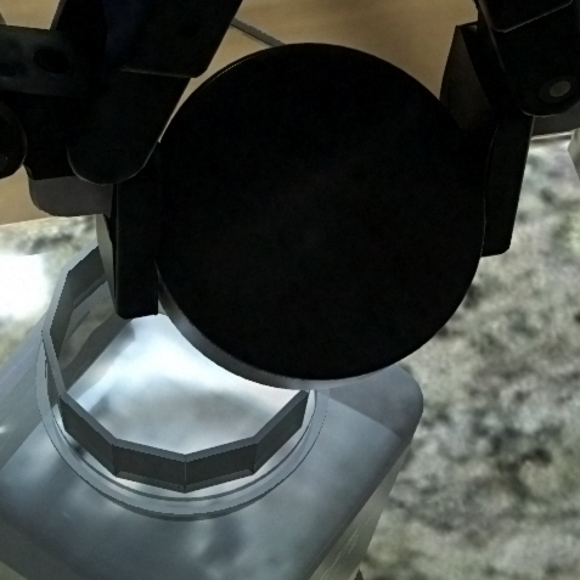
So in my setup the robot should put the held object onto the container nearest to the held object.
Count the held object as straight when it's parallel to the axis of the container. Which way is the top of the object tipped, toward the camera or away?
toward
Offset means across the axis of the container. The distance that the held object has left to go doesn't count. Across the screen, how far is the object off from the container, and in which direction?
18.8 mm to the right
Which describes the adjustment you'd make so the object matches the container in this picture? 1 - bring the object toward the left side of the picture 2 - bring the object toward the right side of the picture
1
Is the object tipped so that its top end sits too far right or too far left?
right
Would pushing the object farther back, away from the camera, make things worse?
Yes
